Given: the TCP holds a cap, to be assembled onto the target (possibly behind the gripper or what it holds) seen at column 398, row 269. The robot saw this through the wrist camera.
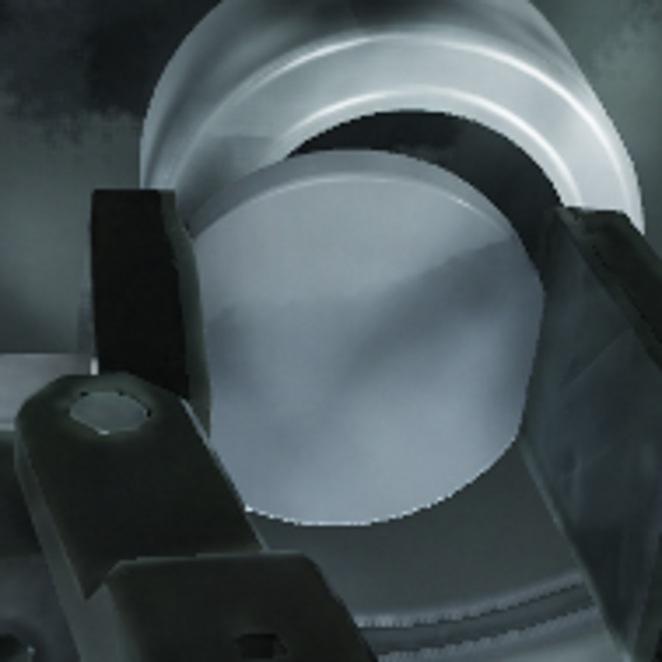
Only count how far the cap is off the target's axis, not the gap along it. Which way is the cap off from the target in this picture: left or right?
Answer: left
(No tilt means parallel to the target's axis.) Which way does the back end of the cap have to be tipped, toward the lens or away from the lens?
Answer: Toward the lens
